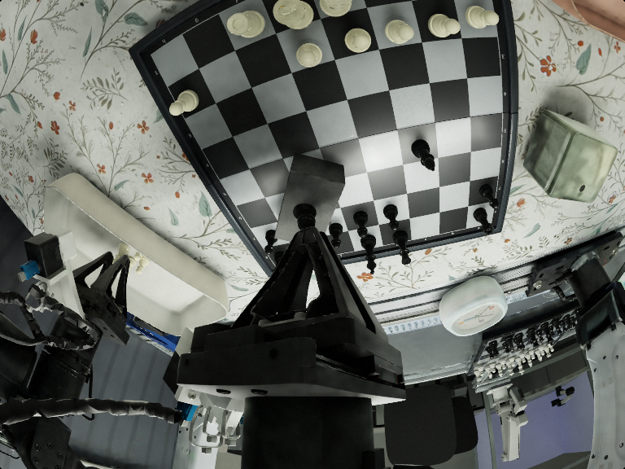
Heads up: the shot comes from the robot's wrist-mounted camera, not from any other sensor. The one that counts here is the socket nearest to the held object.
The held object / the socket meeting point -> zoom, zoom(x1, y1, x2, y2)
zoom(260, 180, 360, 280)
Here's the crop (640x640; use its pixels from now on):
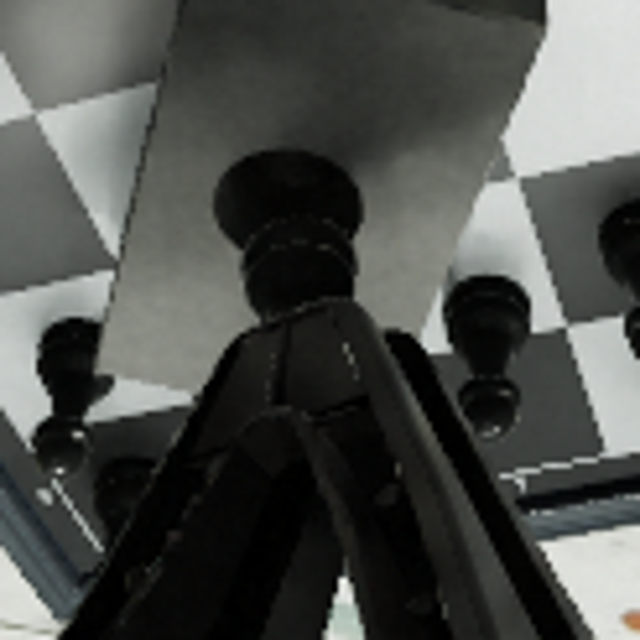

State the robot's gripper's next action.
Swing the held object's tail end 5.3° left and 3.2° to the near side, pivoting on its leading end. Move the held object 1.7 mm left. Then guide it straight in.
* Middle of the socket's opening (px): x=287, y=208
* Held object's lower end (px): x=299, y=256
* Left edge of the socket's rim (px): x=212, y=200
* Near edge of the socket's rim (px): x=293, y=149
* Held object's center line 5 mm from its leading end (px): x=300, y=290
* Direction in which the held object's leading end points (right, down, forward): [-0.04, -0.74, 0.67]
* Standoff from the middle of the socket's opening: 7.7 mm
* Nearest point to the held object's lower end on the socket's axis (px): x=282, y=254
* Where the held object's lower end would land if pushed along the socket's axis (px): x=303, y=210
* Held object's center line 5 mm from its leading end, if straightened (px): x=295, y=288
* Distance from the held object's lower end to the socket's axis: 1.7 mm
